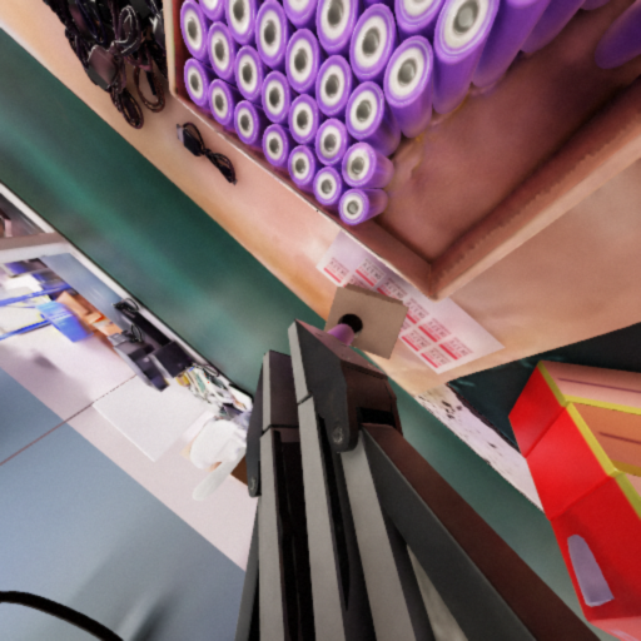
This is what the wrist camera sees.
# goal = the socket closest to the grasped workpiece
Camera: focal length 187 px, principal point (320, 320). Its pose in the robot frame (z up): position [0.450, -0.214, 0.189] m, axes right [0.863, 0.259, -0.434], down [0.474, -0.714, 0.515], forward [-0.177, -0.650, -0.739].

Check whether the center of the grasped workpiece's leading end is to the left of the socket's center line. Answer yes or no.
Yes

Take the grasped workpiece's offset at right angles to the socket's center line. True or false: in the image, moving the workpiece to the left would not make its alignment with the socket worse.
False

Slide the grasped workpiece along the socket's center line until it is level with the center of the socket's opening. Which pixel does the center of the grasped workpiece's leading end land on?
(344, 332)

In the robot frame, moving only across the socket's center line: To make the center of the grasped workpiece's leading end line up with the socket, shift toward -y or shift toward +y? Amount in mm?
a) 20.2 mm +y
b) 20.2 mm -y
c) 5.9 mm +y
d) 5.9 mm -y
c

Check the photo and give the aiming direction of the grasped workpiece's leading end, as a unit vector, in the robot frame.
[0.09, -0.35, -0.93]

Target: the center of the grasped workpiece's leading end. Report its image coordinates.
(343, 334)

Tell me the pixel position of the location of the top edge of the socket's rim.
(349, 313)

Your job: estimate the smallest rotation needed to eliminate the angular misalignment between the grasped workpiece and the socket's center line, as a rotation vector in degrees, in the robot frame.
[-8, 5, -3]

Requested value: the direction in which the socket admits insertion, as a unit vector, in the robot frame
[0.00, -0.49, -0.87]

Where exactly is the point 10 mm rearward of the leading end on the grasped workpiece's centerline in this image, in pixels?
(339, 337)

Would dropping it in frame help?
No

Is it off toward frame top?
No

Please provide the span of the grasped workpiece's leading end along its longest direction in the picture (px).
22 px

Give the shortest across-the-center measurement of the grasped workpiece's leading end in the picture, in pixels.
20 px

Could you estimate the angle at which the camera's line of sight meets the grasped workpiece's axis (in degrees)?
22.2°

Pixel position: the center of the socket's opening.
(349, 326)

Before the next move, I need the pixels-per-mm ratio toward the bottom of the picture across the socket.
1.2

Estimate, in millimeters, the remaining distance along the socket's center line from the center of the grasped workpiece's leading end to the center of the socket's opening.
Can't tell exactly from nearly end-on: roughly 5 to 22 mm. A side view would help.
